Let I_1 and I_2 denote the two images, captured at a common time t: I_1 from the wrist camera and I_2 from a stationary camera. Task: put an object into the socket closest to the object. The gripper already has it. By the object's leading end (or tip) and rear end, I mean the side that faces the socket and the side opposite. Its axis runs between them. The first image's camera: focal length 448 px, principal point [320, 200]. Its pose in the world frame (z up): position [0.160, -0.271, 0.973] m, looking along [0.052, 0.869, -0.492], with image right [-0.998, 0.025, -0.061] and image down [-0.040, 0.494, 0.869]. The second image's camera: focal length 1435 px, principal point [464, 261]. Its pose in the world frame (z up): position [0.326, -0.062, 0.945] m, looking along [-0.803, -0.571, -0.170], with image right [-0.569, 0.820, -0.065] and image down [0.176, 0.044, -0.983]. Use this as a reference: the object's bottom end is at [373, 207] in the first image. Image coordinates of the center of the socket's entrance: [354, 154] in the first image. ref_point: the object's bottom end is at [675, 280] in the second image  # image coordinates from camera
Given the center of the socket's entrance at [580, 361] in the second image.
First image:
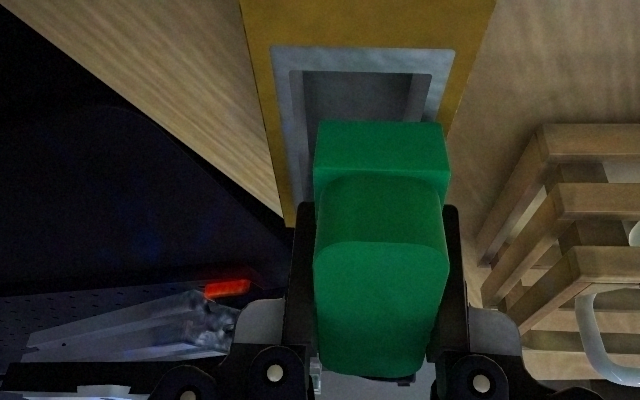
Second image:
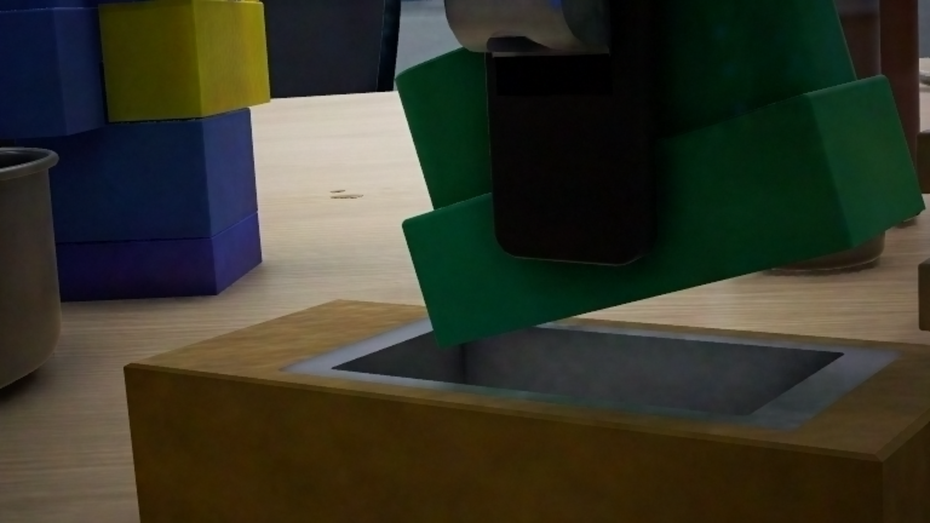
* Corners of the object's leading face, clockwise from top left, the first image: [318, 120], [442, 122], [413, 271], [324, 267]
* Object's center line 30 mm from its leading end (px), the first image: [374, 291]
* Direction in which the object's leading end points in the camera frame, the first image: [0.08, -0.71, 0.70]
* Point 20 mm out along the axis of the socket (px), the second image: [573, 220]
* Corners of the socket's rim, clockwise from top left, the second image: [328, 368], [459, 320], [846, 352], [747, 416]
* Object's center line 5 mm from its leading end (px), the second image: [664, 246]
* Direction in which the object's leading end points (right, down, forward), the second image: [0.29, 0.96, 0.02]
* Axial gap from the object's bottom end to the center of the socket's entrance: 11 mm
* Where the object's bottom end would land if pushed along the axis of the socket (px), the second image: [678, 357]
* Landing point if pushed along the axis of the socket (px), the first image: [373, 177]

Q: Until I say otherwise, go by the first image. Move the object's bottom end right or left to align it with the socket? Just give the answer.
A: Left

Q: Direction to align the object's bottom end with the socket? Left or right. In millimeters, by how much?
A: Left, 6 mm

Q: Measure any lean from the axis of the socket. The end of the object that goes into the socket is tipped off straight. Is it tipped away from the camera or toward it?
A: away

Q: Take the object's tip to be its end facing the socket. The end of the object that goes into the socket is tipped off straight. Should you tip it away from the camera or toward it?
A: toward

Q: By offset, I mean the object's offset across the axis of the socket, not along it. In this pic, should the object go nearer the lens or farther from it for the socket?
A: Nearer

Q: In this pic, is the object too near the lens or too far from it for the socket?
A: Too far

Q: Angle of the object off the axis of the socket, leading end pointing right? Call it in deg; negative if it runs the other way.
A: 0

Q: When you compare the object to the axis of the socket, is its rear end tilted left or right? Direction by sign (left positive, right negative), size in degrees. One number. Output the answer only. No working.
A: 0

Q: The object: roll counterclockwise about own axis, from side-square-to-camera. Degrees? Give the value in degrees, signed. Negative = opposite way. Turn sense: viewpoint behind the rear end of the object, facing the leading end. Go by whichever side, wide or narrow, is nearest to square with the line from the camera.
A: -3

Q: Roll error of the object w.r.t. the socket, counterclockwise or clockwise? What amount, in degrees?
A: Counterclockwise, 1 degree
